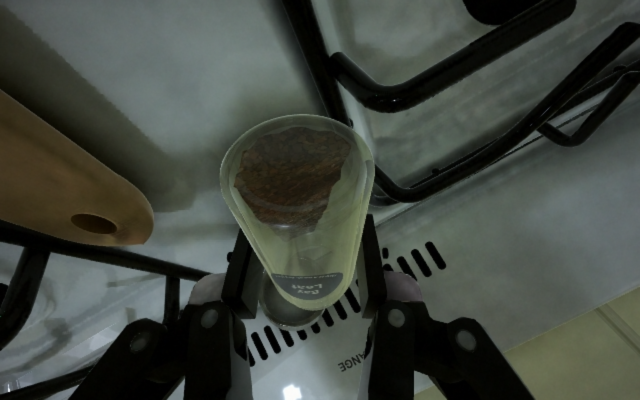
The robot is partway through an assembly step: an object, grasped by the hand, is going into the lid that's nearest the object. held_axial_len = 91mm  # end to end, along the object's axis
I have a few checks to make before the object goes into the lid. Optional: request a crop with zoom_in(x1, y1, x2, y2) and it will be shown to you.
zoom_in(190, 140, 440, 390)
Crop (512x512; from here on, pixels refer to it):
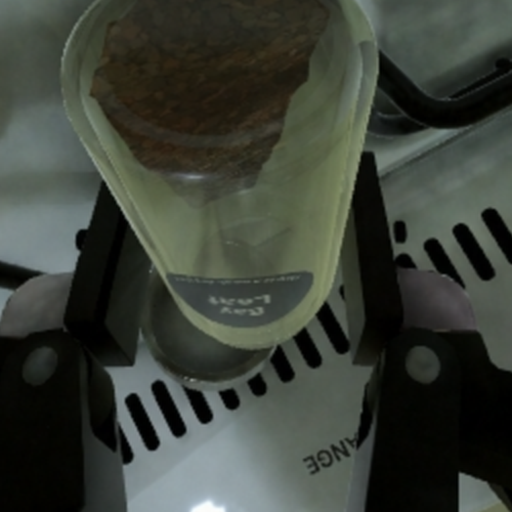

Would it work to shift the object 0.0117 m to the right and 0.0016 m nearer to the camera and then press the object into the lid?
Not yet. That move goes the wrong way. Tilt the object's back end 5° to the right, pivoting on its leading end. Shift the object 0.0117 m to the left and 0.0016 m nearer to the camera. Then guide it straight in.
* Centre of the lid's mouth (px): (212, 302)
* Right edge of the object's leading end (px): (323, 272)
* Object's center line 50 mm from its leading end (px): (240, 188)
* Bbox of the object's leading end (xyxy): [185, 212, 323, 349]
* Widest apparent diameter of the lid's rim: 135 px
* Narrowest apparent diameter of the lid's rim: 128 px
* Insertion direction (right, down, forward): [-0.05, 0.60, 0.80]
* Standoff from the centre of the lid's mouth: 0.0170 m
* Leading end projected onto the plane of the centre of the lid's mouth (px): (252, 295)
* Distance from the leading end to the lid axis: 0.0119 m
